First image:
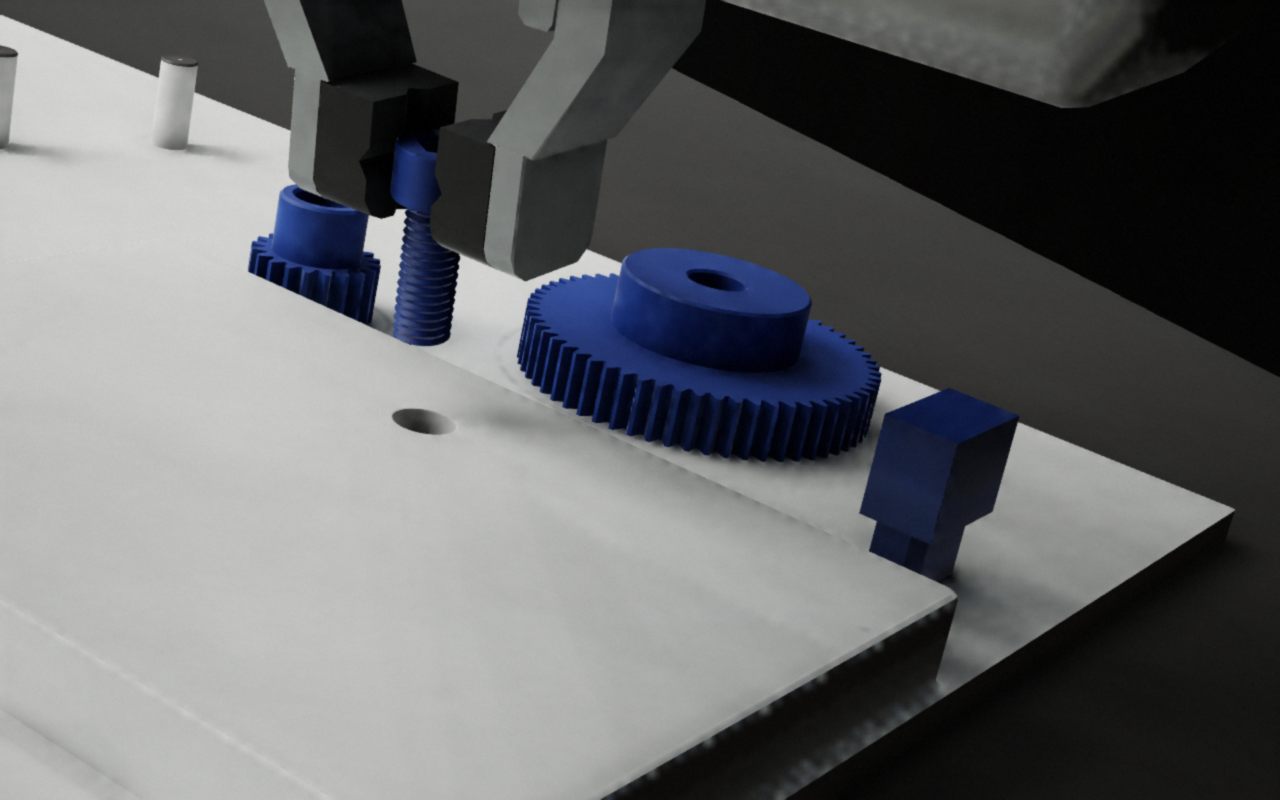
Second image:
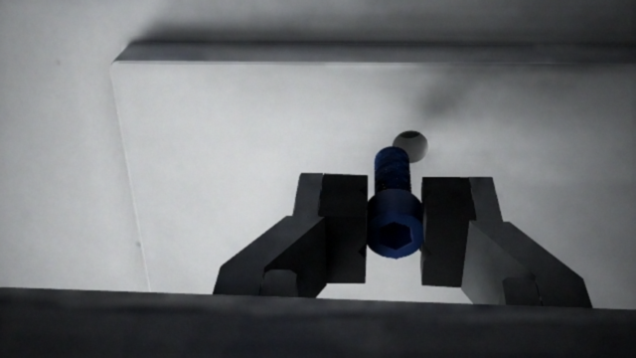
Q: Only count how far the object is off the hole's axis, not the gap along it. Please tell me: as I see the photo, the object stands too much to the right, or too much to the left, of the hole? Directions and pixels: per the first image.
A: Too much to the left
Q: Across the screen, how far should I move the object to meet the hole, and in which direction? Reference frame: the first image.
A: 2.6 mm to the right
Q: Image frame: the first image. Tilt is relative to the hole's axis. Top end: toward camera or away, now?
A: toward
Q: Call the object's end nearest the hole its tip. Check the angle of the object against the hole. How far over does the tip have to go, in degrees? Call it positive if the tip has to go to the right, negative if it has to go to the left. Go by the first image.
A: -2.9°
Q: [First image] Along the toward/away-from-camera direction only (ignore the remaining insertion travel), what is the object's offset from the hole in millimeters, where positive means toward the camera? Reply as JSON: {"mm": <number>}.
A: {"mm": -4.8}
